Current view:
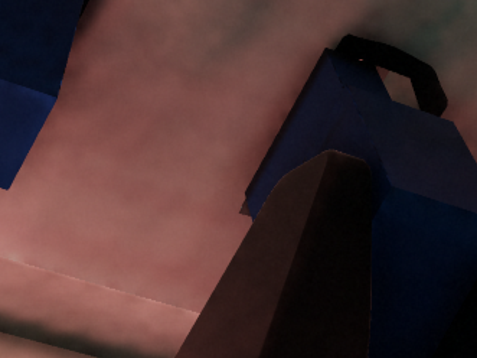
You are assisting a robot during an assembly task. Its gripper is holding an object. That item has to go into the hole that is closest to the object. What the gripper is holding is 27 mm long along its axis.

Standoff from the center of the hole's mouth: 1.0 mm
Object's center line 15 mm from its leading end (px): [357, 223]
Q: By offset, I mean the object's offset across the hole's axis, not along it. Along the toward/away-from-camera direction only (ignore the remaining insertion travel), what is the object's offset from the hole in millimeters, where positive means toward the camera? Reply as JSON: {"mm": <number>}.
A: {"mm": 3.0}
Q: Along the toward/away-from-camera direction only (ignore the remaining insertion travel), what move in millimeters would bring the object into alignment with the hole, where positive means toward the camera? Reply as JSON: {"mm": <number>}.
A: {"mm": -3.0}
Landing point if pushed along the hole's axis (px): [321, 128]
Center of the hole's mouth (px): [353, 144]
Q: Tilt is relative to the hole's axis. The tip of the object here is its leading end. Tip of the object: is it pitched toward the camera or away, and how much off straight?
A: Away, 1.5°
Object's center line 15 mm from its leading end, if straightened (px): [344, 231]
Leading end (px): [322, 133]
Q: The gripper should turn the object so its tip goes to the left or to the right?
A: So the tip goes to the right.
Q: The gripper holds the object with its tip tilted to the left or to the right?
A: The tip is tilted to the left.
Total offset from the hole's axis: 4.1 mm
